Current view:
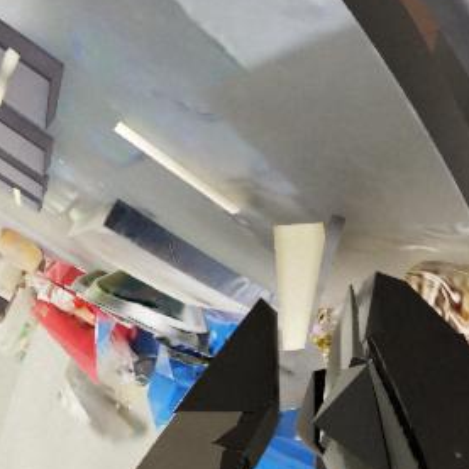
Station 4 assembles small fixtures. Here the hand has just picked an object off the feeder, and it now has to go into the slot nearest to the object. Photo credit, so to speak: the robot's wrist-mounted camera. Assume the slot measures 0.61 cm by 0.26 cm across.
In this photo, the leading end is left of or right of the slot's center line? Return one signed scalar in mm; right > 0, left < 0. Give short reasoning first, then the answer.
Leading end at (293, 346), slot at (285, 369)
Gap along the axis ≈ 33.7 mm
Pushed straight in, it lands at (292, 357)
Its miss has a component of 7.3 px right
Scale that way ≈ 2.88 px/mm
Offset = 7.3 / 2.88 = 2.5 mm
Answer: 2.5
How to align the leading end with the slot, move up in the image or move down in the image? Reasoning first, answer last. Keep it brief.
Leading end at (293, 346), slot at (285, 369)
Gap along the axis ≈ 33.7 mm
Pushed straight in, it lands at (292, 357)
Its miss has a component of 12.4 px up in the image
Scale that way ≈ 2.83 px/mm
Offset = 12.4 / 2.83 = 4.4 mm
Answer: Down
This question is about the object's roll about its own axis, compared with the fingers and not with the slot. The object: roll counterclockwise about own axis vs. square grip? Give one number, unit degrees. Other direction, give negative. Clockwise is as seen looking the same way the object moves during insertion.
7
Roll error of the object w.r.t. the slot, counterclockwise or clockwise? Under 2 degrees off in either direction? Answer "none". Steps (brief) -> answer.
Across its leading end, its midline runs from (283, 346) to (303, 345)
Matched to the slot, that would run from (283, 342) to (303, 349)
So it's rolled about 25° counterclockwise
Answer: Counterclockwise
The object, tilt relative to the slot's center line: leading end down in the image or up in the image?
Down
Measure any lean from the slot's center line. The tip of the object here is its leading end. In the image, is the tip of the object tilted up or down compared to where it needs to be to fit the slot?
down
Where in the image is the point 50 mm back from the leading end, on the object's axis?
(296, 279)
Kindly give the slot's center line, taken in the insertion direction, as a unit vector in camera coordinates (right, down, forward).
[-0.07, 0.36, 0.93]
